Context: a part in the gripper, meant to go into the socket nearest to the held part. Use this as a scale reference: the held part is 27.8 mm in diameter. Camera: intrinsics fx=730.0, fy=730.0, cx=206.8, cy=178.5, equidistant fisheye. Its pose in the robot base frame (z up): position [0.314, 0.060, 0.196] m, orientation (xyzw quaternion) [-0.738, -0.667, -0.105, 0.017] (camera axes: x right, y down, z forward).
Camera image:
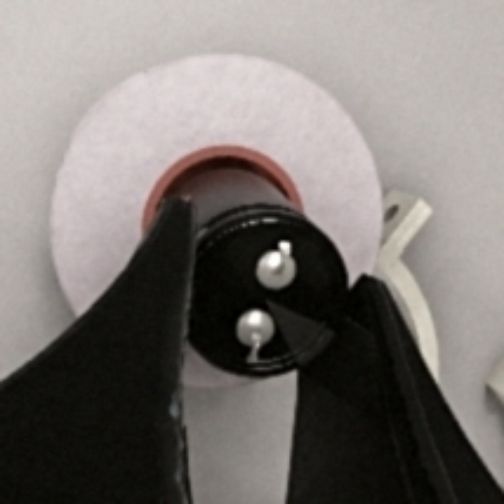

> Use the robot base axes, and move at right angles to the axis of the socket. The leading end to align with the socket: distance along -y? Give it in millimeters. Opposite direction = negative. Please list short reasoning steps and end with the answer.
Move right ≈ 0.5 mm, along [0.09, 1.00, 0.00]
Move down in the image ≈ -0.1 mm, along [1.00, -0.09, 0.00]
y: 0.5 × 1.0 + -0.1 × -0.09 = 0.5 mm
Final answer: -0.5
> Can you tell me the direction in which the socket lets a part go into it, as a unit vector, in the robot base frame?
[0.00, 0.00, -1.00]
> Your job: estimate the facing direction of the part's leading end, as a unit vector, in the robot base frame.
[-0.05, 0.07, -1.00]
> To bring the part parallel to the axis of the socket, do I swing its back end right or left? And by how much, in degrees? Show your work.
Leading end at [226, 232]
30 mm back along its center line: [250, 273]
If it were straight, that would be at [261, 264]
The difference has a component of 10.7 px left
At about 5.59 px/mm, that's 10.7 / 5.59 = 1.9 mm
Its back end leans asin(1.9 / 30) = 4° that way, so its leading end points right
Final answer: 4° right
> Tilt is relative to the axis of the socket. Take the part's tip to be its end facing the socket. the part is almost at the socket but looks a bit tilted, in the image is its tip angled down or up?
its tip is angled up.
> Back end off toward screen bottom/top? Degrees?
Toward screen bottom, 3°
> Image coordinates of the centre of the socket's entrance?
[225, 228]
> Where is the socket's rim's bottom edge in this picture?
[224, 298]
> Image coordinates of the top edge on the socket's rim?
[225, 155]
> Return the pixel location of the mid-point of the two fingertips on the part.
[258, 275]
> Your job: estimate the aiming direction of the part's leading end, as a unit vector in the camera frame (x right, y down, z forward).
[-0.12, -0.17, 0.98]
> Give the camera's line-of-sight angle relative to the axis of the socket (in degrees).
16
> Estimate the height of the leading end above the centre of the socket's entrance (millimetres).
3.8
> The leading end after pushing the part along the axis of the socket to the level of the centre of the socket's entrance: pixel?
[222, 228]
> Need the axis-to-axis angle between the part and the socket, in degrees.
5
